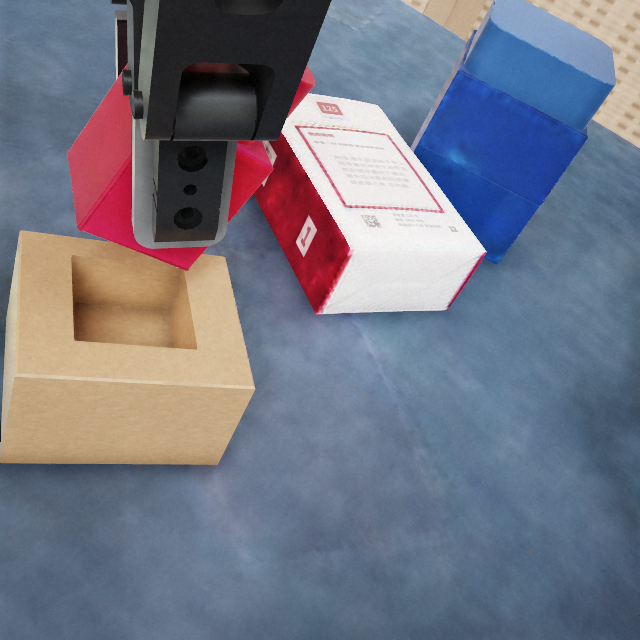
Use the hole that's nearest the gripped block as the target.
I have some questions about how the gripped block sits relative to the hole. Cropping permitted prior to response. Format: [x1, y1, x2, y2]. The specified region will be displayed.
[0, 90, 330, 420]
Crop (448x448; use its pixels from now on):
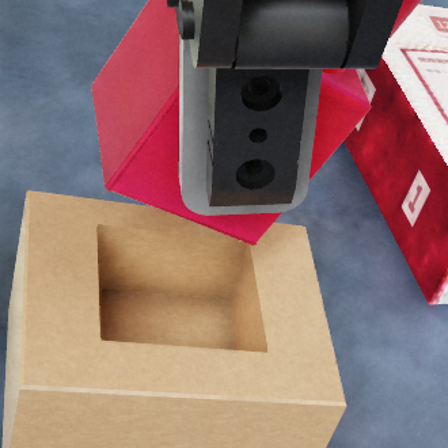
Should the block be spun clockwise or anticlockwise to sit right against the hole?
clockwise
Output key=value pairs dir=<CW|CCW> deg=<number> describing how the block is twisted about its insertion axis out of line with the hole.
dir=CCW deg=3
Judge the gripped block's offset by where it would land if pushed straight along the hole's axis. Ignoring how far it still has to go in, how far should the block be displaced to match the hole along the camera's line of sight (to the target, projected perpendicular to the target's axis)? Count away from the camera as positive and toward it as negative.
-8.7 mm
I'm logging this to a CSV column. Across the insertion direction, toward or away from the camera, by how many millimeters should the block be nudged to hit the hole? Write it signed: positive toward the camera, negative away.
8.7
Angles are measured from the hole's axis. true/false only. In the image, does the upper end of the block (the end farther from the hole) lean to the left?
false
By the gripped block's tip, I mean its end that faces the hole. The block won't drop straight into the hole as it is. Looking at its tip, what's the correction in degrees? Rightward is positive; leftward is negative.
+18°
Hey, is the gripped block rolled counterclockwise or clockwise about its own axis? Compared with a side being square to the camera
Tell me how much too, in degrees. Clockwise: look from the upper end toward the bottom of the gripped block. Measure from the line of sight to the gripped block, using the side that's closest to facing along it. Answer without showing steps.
28° counterclockwise
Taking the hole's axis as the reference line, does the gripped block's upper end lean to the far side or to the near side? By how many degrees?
6° to the far side
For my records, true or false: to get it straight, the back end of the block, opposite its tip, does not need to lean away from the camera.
True
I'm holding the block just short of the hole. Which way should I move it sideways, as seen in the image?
Right.
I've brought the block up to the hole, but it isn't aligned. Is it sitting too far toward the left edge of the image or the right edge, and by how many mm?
The left edge, 7.9 mm
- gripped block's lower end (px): [173, 165]
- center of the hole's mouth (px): [181, 287]
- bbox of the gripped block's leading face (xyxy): [90, 83, 255, 247]
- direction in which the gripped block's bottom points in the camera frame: [-0.64, 0.63, 0.44]
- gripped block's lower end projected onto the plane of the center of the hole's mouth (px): [150, 249]
